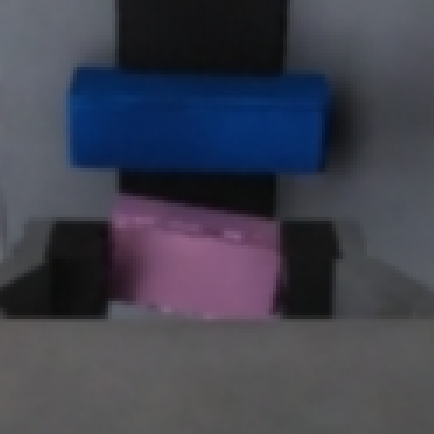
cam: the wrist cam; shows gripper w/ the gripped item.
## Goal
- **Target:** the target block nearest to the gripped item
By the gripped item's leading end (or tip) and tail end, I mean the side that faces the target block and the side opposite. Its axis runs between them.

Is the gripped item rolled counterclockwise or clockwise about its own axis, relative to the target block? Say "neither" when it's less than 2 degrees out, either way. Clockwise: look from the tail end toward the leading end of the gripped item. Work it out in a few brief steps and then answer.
Across its leading end, its midline runs from (110,234) to (278,263)
Matched to the target block, that would run from (109,247) to (279,250)
So it's rolled about 9° clockwise
So: clockwise
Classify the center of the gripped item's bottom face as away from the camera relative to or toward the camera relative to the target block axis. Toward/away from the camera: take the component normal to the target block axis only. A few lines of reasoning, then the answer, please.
Leading end at (194,249), target block at (198,141)
Gap along the axis ≈ 4.0 mm
Pushed straight on, it lands at (195,234)
Its miss has a component of 93.4 px away from the camera
Scale that way ≈ 4.36 px/mm
Offset = 93.4 / 4.36 = 21.4 mm
So: away
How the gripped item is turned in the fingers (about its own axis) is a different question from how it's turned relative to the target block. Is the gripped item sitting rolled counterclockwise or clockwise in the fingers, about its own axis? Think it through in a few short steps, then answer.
Across its leading end, its midline runs from (110,234) to (278,263)
Square in the fingers, that would run from (109,248) to (279,249)
So it's rolled about 10° clockwise
So: clockwise
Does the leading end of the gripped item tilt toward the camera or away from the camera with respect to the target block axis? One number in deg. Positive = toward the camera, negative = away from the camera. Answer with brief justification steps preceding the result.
If it were straight, the gripped item would be seen about 42° from end-on
It's seen about 21° from end-on
Its tail end leans 42 - 21 = 21° toward the camera, so its leading end points away from the camera
So: -21
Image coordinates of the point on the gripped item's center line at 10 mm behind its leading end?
(194,271)
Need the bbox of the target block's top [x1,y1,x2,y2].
[71, 105, 326, 175]
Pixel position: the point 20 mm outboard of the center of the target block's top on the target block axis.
(194,214)
